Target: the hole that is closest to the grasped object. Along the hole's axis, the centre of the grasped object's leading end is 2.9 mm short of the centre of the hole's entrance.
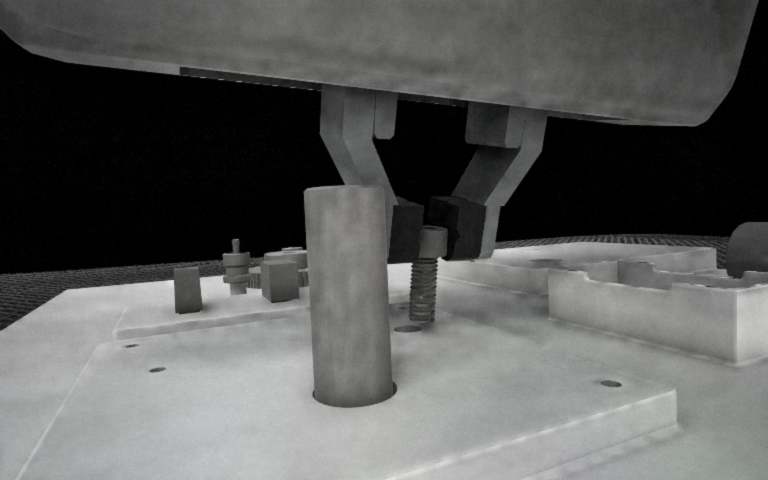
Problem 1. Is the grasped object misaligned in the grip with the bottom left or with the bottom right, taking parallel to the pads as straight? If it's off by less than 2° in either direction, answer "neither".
neither
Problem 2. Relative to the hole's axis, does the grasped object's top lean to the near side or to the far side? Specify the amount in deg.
5° to the near side
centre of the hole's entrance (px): [408, 328]
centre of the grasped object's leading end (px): [421, 318]
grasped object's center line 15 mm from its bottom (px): [424, 271]
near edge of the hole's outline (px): [408, 332]
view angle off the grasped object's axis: 72°
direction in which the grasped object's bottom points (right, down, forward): [-0.04, 0.99, 0.15]
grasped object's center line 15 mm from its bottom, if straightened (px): [419, 270]
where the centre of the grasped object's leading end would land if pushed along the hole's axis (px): [421, 328]
